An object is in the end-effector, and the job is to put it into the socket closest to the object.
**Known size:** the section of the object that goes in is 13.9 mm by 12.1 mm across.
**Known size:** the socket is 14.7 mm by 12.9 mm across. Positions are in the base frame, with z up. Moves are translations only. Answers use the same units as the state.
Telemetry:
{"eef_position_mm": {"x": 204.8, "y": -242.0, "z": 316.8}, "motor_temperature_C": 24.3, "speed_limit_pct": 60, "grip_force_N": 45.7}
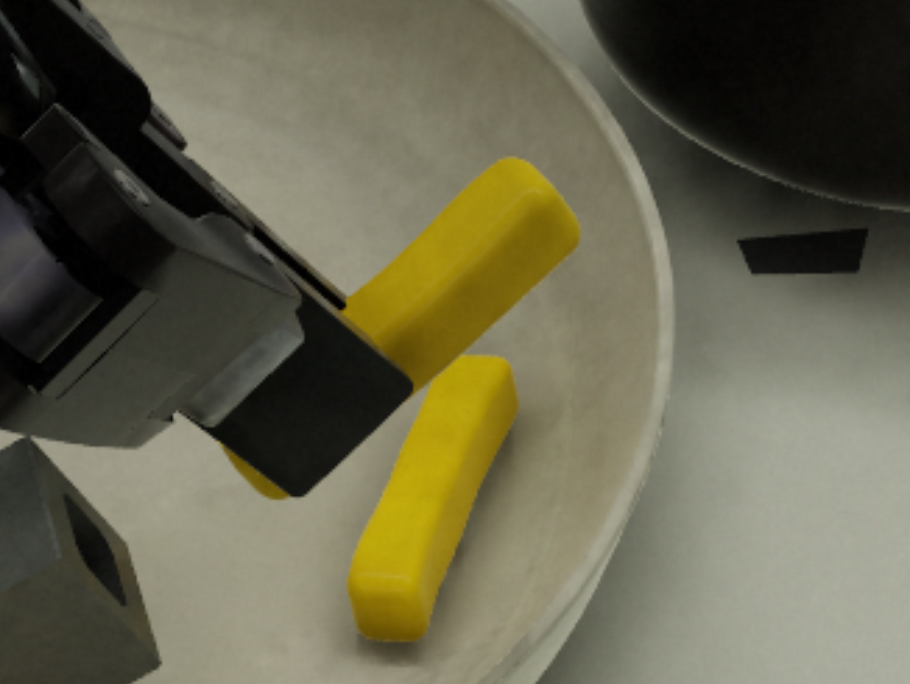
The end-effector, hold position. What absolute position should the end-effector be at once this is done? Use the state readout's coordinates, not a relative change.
{"x": 204.8, "y": -242.0, "z": 316.8}

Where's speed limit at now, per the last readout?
60%
